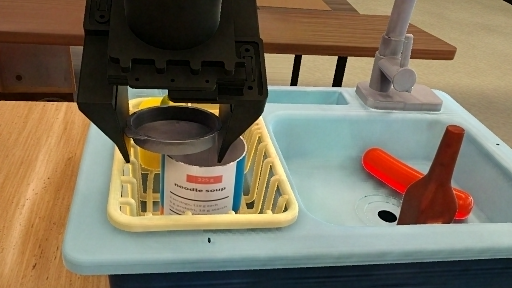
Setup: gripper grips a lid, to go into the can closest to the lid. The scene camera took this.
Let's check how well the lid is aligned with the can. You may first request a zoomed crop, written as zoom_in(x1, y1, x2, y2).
zoom_in(40, 0, 310, 270)
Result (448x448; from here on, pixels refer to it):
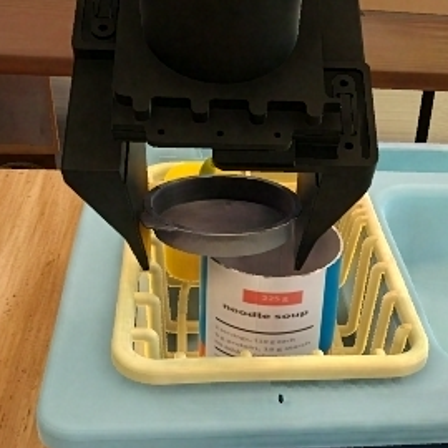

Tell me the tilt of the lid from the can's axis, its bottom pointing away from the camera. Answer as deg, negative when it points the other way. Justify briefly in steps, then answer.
If it were straight, the lid would be seen about 60° from end-on
It's seen about 66° from end-on
Its back end leans 66 - 60 = 6° away from the camera, so its bottom points toward the camera
Answer: -6

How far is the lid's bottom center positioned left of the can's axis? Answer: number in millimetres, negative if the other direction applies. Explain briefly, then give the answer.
Bottom at (223, 226), can at (272, 239)
Gap along the axis ≈ 6.2 mm
Pushed straight in, it lands at (223, 239)
Its miss has a component of 49.8 px left
Scale that way ≈ 2.33 px/mm
Offset = 49.8 / 2.33 = 21.4 mm
Answer: +21.4

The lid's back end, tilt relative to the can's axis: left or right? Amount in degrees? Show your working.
Bottom at (223, 226)
10 mm back along its center line: (223, 205)
If it were straight, that would be at (224, 206)
The difference has a component of 0.5 px left
At about 2.4 px/mm, that's 0.5 / 2.4 = 0.2 mm
Its back end leans asin(0.2 / 10) = 1° that way, so its bottom points right
Answer: left, 1°

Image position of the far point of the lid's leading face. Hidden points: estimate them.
(226, 200)

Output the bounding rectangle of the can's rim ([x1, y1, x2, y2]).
[202, 206, 340, 277]

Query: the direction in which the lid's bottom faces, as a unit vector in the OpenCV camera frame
[-0.08, 0.91, 0.41]

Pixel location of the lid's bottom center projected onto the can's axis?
(273, 227)

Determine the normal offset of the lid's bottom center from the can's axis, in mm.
21.5 mm
